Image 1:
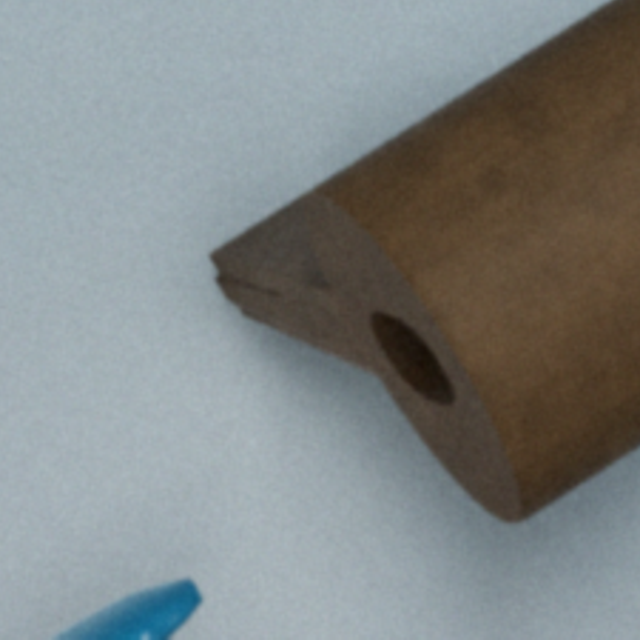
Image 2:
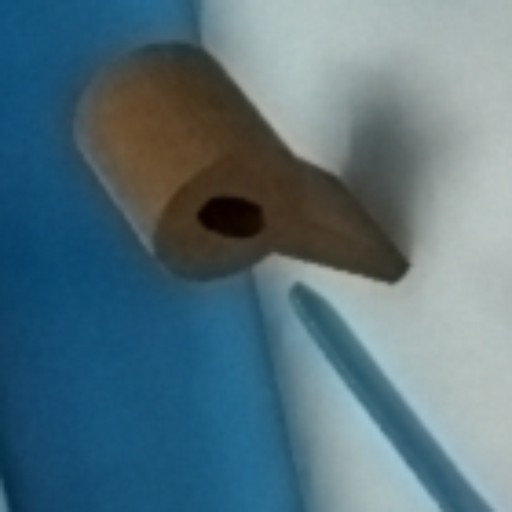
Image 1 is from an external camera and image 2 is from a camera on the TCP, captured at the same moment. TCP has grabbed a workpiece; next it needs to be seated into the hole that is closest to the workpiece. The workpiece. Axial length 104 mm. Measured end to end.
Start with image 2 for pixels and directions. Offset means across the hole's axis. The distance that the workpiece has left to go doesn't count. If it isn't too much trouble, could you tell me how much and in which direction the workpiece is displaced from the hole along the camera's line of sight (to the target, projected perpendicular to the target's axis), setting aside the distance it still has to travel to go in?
8.2 mm toward the camera
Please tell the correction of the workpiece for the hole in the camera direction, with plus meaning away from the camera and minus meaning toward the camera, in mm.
+8.2 mm
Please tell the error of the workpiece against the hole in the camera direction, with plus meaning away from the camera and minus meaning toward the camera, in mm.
-8.2 mm
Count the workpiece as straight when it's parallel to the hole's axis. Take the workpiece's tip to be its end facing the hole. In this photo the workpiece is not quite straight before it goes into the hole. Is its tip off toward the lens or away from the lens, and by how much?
Toward the lens, 5°
